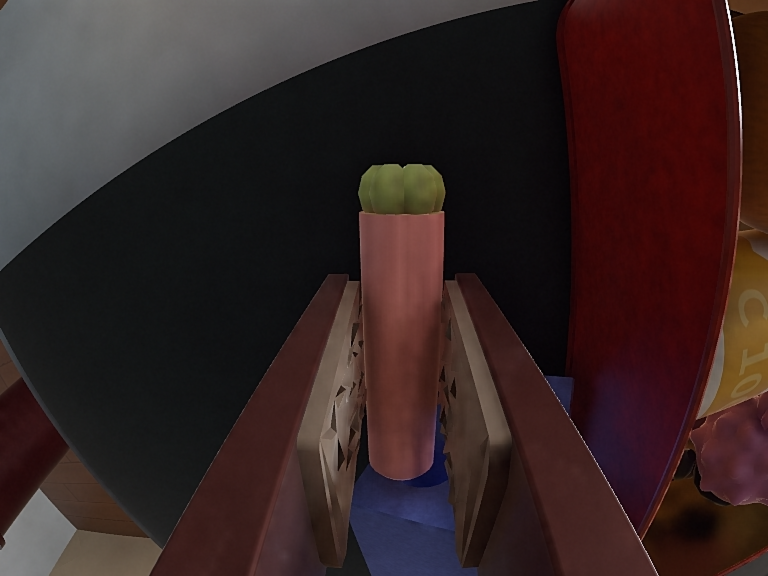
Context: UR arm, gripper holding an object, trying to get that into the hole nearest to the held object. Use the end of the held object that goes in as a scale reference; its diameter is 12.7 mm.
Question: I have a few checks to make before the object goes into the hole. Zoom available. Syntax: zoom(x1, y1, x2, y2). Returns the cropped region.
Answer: zoom(240, 216, 600, 576)
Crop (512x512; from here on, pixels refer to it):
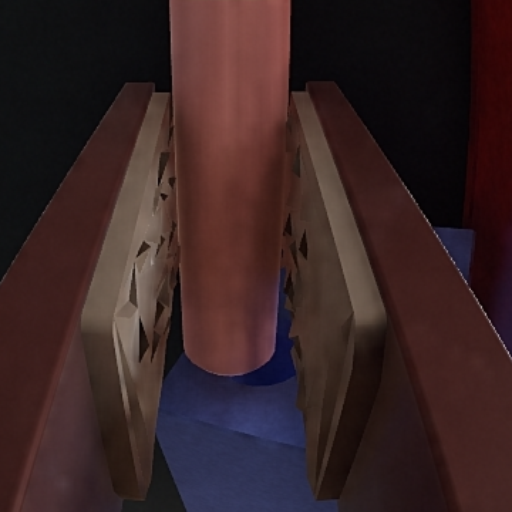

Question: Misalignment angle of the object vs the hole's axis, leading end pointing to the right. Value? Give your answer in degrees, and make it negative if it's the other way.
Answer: -8

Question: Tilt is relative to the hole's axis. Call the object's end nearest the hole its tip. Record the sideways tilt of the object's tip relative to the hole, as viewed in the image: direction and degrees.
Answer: Left, 8°
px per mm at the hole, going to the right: 7.0
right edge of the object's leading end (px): [274, 349]
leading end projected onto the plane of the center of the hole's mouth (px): [231, 364]
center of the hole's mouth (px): [263, 349]
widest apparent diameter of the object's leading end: 90 px
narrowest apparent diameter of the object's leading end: 57 px

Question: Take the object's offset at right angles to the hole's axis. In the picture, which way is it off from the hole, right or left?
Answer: left

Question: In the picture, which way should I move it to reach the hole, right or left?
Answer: right
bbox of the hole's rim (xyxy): [215, 316, 311, 386]
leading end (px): [229, 352]

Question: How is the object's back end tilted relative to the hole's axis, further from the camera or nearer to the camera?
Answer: further

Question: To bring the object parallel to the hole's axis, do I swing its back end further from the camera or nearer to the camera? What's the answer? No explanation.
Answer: nearer
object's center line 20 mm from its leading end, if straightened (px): [207, 238]

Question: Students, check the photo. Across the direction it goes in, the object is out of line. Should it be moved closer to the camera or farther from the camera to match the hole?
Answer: Farther

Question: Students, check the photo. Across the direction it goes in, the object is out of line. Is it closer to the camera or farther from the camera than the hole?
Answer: Closer
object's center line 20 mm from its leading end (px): [230, 227]
